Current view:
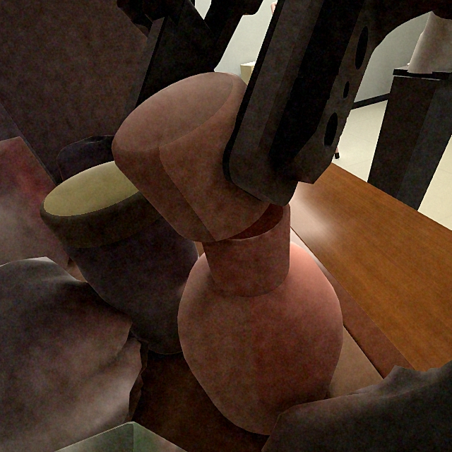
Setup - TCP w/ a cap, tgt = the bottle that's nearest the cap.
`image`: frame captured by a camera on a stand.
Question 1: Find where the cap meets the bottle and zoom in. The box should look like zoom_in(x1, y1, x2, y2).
zoom_in(70, 40, 320, 290)
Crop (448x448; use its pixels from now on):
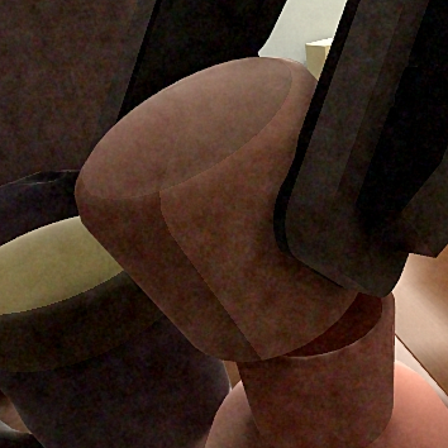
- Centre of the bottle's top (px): (307, 305)
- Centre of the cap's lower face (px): (266, 276)
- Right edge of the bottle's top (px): (392, 290)
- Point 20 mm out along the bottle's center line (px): (291, 195)
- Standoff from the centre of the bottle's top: 6.4 mm
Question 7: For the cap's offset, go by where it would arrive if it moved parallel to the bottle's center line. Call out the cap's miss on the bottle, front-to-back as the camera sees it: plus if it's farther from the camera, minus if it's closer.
+1.7 mm
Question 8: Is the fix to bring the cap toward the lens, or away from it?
Toward the lens, 1.7 mm.
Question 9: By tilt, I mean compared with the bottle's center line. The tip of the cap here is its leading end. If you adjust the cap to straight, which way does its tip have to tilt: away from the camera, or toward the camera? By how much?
Toward the camera, 12 degrees
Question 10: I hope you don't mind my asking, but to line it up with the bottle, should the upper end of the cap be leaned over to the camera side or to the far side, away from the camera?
Far side
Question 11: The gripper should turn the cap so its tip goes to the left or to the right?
So the tip goes to the left.
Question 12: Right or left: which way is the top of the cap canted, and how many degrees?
Left, 12 degrees
